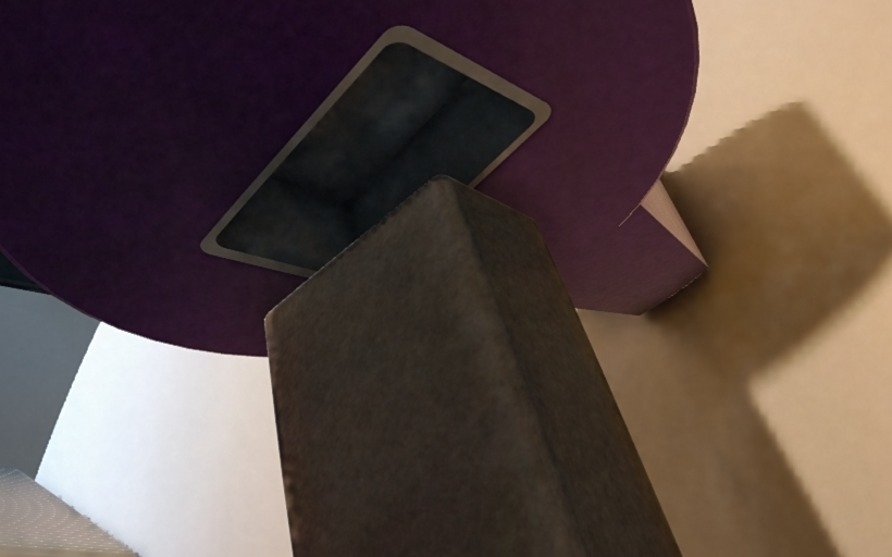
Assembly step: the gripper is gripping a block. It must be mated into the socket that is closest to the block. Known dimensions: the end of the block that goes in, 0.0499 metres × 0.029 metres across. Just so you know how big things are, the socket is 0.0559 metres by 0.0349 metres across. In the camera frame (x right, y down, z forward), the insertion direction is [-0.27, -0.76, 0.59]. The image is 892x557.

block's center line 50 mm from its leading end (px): (467, 523)
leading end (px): (397, 264)
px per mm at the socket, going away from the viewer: 3.6

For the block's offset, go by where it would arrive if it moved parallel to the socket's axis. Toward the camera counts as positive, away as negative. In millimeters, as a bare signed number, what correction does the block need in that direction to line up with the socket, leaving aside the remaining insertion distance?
15

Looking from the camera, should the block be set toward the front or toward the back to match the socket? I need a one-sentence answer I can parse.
It should be set toward the front.
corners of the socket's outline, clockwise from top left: (390, 32), (541, 116), (362, 283), (210, 244)

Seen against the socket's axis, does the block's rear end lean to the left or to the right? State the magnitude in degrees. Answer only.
right, 1 deg
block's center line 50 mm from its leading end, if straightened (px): (459, 526)
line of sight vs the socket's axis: 48 deg
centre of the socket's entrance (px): (374, 180)

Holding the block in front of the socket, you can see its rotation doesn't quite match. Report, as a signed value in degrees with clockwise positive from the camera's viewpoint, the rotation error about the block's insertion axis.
+5 degrees

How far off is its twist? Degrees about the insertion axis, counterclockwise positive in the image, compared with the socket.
-5
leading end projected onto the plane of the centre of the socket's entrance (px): (388, 227)
